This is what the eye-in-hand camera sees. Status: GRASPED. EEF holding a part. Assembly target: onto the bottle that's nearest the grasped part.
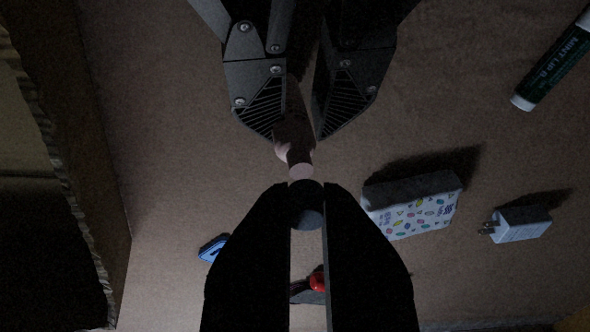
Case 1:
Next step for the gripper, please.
Swing the part's back end 9° right and 2° away from the camera, pivoting on its leading end. Shift the part 8.1 mm away from the camera. Then guide it straight on.
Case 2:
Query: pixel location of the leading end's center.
x=305, y=190
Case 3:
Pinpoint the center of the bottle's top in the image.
x=301, y=171
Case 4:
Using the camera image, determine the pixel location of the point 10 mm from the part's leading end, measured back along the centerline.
x=305, y=210
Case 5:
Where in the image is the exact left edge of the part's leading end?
x=287, y=192
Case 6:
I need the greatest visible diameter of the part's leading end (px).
37
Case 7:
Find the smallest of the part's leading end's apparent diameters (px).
24
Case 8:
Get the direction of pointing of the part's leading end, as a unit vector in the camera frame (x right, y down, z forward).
[0.01, -0.71, 0.71]
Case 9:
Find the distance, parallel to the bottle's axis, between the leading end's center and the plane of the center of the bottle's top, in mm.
18.2 mm
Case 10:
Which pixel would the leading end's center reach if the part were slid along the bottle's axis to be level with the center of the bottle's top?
x=297, y=159
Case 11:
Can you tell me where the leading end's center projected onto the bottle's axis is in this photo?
x=309, y=202
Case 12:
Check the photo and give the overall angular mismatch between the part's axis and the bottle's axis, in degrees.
10
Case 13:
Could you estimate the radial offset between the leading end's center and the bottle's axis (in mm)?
8.1
